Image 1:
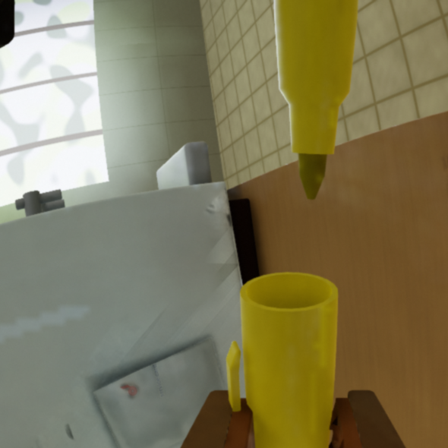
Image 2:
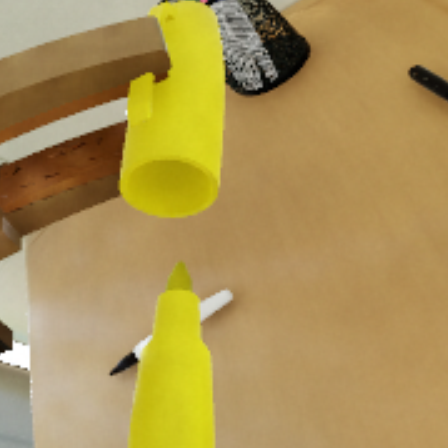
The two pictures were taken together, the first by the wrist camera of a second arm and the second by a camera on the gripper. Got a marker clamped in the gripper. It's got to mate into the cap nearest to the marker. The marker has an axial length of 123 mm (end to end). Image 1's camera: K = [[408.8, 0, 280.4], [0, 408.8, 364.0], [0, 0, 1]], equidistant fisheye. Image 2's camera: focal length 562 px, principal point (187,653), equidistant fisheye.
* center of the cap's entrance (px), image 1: (289,289)
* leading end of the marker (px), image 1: (311,198)
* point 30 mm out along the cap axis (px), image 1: (286,57)
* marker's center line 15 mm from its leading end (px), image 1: (314,82)
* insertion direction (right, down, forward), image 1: [0.02, 0.83, 0.56]
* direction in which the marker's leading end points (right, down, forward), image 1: [-0.01, 0.83, 0.55]
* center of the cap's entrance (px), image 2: (168,187)
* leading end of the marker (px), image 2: (180,263)
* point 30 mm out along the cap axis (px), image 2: (152,372)
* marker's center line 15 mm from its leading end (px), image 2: (175,362)
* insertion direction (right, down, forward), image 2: [0.05, -1.00, -0.04]
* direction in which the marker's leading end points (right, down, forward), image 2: [0.04, -1.00, -0.07]
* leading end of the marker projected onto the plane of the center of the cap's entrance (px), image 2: (185,199)
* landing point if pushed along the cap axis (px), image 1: (310,285)
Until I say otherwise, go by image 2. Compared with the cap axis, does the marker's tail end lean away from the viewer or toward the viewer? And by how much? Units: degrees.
1° away
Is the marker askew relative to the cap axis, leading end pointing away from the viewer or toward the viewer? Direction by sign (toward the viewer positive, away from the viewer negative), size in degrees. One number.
1
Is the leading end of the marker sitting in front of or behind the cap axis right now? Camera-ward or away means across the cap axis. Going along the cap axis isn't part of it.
behind
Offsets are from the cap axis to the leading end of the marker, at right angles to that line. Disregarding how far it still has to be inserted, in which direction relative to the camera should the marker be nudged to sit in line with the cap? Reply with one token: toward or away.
toward
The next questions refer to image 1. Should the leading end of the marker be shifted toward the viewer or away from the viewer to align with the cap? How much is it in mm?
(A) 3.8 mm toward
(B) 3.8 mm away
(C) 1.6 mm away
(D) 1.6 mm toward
D
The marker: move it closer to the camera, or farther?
Closer
